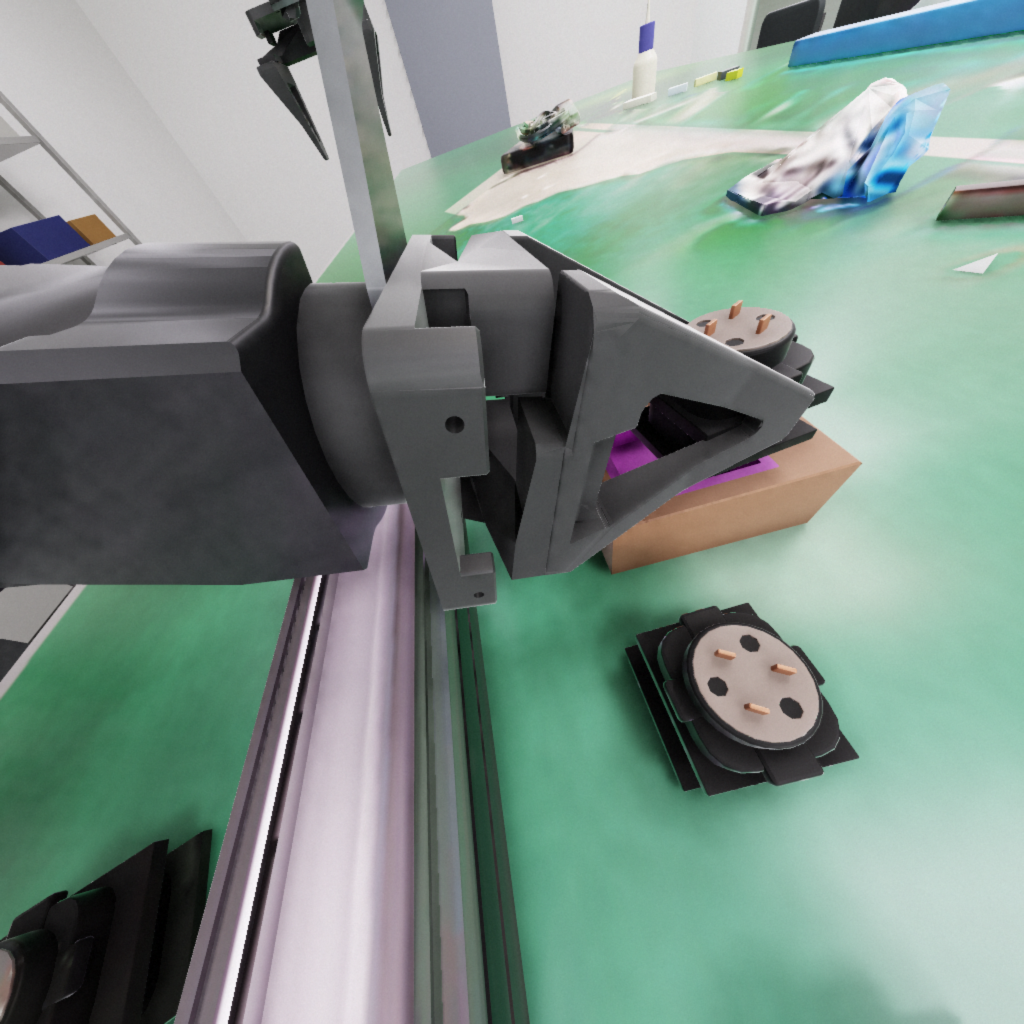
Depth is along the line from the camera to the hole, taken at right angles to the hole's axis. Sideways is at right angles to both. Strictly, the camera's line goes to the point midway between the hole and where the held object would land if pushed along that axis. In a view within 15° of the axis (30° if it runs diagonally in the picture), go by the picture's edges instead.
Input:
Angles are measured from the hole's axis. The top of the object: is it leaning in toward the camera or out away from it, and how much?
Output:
Out away from the camera, 3 degrees
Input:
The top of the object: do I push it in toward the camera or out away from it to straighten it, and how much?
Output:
In toward the camera, 3 degrees
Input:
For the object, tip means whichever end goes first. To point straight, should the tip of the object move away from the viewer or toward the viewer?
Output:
away
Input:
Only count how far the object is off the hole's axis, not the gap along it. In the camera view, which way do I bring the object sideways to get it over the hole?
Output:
To the left
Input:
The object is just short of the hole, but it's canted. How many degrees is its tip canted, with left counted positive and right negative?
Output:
-2°
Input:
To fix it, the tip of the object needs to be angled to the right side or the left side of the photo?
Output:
It needs to be angled to the left side.
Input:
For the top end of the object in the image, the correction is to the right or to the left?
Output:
right
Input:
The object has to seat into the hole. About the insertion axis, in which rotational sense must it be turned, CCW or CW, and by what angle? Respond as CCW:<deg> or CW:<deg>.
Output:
CW:6
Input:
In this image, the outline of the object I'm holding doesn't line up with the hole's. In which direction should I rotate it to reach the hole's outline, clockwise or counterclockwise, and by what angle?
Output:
Clockwise, 6°.
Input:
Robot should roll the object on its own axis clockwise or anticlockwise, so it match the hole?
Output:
clockwise
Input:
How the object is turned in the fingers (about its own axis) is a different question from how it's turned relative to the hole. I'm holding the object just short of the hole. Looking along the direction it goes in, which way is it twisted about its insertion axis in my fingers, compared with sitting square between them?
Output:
Counterclockwise
